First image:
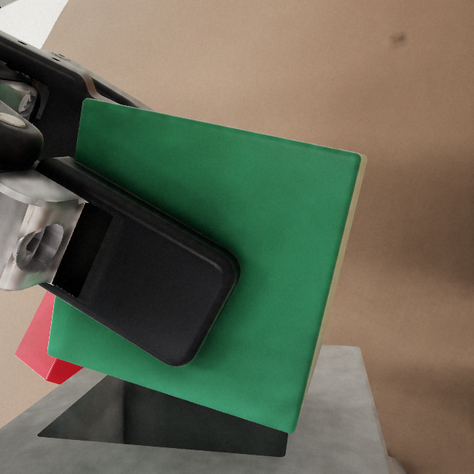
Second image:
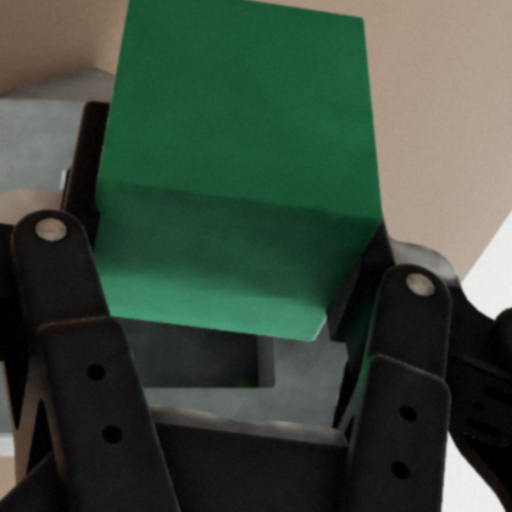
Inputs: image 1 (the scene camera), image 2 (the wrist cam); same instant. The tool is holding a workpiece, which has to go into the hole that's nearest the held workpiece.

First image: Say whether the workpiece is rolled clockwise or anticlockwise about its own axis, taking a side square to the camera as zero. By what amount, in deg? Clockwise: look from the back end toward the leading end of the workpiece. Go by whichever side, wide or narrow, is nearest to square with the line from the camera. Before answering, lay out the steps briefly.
Across its leading end, its midline runs from (106, 320) to (311, 381)
Square to the camera, that would run from (96, 328) to (311, 370)
So it's rolled about 14° clockwise
=> 14° clockwise
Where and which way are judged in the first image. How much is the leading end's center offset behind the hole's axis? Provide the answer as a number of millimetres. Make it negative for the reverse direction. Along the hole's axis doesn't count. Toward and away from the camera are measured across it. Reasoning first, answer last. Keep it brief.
The first image: leading end at (204, 349), hole at (186, 398)
The second image: leading end at (205, 225), hole at (162, 272)
Let g be the gap along the axis, d the offset away from the first image's camera, and s the offset to the right in the first image
s ≈ 3.9 mm
In the first image it looks 10.3 mm out along the axis: 0.93 g + 0.36 d - 0.01 s = 10.3
In the second image it looks 8.3 mm across the axis (right is positive): -0.95 d - 0.33 s = 8.3
Solving: g = 15.0 mm, d = -10.1 mm
=> -10.1
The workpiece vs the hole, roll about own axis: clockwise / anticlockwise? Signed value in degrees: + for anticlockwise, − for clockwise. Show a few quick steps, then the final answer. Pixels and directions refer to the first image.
Across its leading end, its midline runs from (106, 320) to (311, 381)
Matched to the hole, that would run from (101, 323) to (311, 377)
So it's rolled about 5° clockwise
=> -5
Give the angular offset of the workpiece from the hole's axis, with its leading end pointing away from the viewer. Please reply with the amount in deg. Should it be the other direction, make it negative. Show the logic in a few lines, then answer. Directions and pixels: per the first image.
If it were straight, the workpiece would be seen about 74° from end-on
It's seen about 67° from end-on
Its back end leans 74 - 67 = 7° toward the viewer, so its leading end points away from the viewer
=> 7
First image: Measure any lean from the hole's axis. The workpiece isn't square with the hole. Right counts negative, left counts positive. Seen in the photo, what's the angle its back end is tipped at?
-10°
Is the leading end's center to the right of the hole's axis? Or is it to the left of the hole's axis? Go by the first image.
right
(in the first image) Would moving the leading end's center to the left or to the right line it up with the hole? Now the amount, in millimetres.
3.9 mm left
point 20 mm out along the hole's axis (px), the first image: (187, 316)
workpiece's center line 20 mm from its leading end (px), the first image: (221, 262)
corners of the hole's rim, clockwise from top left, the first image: (35, 436), (123, 361), (296, 371), (285, 457)
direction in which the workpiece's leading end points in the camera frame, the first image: [-0.20, 0.96, 0.19]
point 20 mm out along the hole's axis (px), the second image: (165, 244)
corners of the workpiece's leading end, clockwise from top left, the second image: (112, 124), (309, 152), (314, 343), (80, 314)
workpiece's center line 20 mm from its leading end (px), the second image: (220, 174)
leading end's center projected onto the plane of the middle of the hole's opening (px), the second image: (200, 247)
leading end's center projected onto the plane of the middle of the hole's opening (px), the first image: (203, 415)
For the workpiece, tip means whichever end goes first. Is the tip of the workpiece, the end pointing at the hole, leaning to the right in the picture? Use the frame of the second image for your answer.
No
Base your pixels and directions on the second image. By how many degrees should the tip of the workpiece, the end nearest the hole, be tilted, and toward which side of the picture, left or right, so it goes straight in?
3° to the right
